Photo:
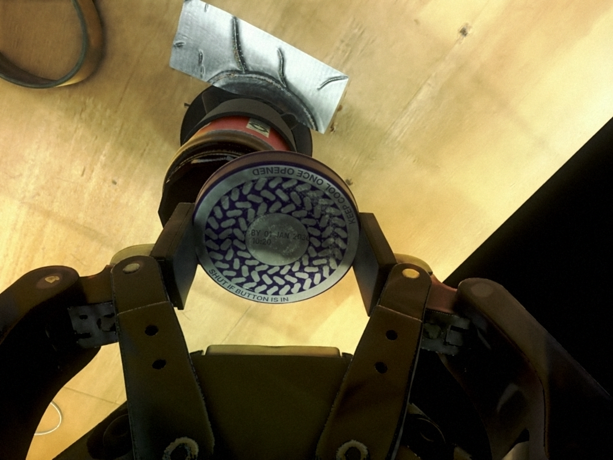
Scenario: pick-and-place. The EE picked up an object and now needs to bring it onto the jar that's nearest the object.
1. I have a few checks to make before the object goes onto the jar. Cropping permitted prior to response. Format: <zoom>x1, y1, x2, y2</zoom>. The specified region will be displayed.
<zoom>80, 20, 450, 390</zoom>
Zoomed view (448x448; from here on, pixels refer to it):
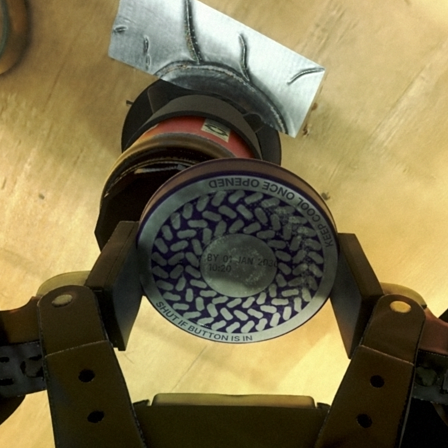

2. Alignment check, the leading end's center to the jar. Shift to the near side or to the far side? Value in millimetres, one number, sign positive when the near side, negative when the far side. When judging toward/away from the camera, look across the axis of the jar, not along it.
-15.4

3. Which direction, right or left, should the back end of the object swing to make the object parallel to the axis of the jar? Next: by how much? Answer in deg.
1.0° left

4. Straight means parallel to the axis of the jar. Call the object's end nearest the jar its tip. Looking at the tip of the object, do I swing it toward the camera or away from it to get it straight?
Away

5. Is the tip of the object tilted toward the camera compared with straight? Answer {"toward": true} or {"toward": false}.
{"toward": true}

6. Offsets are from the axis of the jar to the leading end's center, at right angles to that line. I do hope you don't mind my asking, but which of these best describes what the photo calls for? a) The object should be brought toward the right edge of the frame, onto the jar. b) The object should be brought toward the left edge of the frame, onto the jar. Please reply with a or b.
b

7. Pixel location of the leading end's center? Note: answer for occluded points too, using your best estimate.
(239, 253)

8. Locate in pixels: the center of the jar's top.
(172, 241)

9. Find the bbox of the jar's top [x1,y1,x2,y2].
[95, 169, 246, 303]

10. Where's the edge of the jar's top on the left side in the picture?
(94, 225)

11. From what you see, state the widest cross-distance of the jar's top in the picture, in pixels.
154

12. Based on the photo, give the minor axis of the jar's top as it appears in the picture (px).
131

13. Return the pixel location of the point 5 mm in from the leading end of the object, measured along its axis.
(238, 261)

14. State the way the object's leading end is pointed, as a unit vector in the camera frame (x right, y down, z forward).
[-0.05, -0.53, 0.84]

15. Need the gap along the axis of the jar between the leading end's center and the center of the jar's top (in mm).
27.4

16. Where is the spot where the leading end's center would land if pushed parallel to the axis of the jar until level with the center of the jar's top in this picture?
(240, 220)

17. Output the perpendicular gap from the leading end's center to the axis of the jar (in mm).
28.7
